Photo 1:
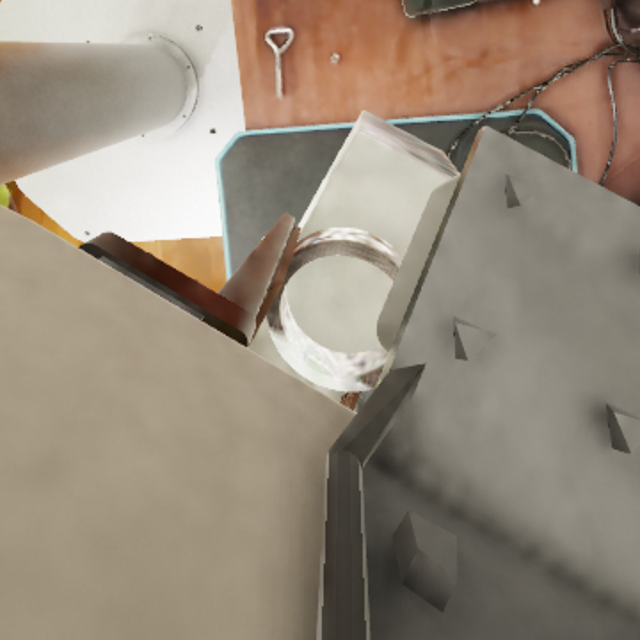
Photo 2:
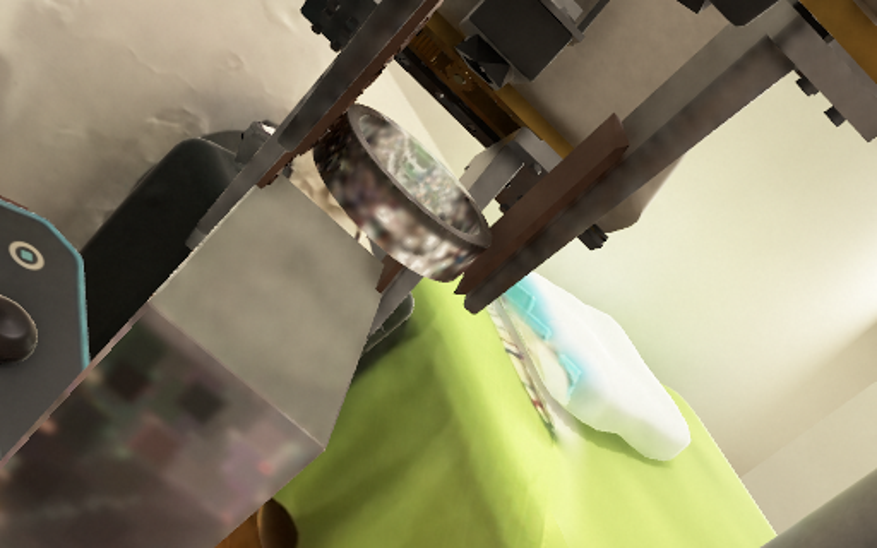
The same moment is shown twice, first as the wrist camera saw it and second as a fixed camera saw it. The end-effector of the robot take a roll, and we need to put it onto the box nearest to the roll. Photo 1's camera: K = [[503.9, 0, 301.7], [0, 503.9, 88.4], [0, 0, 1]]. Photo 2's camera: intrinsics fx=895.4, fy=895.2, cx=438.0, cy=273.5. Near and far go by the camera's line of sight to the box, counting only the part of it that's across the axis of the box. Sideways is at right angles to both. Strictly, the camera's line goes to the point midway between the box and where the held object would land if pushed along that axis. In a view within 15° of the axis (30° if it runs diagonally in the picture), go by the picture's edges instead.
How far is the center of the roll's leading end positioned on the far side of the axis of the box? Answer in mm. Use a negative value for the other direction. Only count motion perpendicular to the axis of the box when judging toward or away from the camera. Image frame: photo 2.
-5.6
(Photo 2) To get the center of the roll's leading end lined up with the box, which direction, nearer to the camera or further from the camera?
further
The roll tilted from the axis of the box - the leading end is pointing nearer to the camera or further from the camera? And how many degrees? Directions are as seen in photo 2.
nearer, 0.7°
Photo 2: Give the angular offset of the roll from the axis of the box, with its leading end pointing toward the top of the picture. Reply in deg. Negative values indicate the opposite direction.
-1.1
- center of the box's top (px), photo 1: x=349, y=272
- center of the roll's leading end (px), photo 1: x=345, y=297
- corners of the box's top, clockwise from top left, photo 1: x=356, y=127, x=475, y=192, x=343, y=411, x=236, y=344
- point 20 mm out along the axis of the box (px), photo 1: x=345, y=299
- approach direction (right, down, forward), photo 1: [0.16, -0.08, 0.98]
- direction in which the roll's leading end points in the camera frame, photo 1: [0.15, -0.10, 0.98]
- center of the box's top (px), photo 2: x=297, y=281
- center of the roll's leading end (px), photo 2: x=387, y=210
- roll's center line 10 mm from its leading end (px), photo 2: x=416, y=179
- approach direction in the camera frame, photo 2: [-0.69, 0.64, 0.32]
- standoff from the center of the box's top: 31.3 mm
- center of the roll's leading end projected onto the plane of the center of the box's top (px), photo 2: x=299, y=297
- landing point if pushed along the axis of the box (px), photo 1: x=351, y=256
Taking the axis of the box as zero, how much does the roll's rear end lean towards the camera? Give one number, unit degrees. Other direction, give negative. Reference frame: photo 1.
-1.1
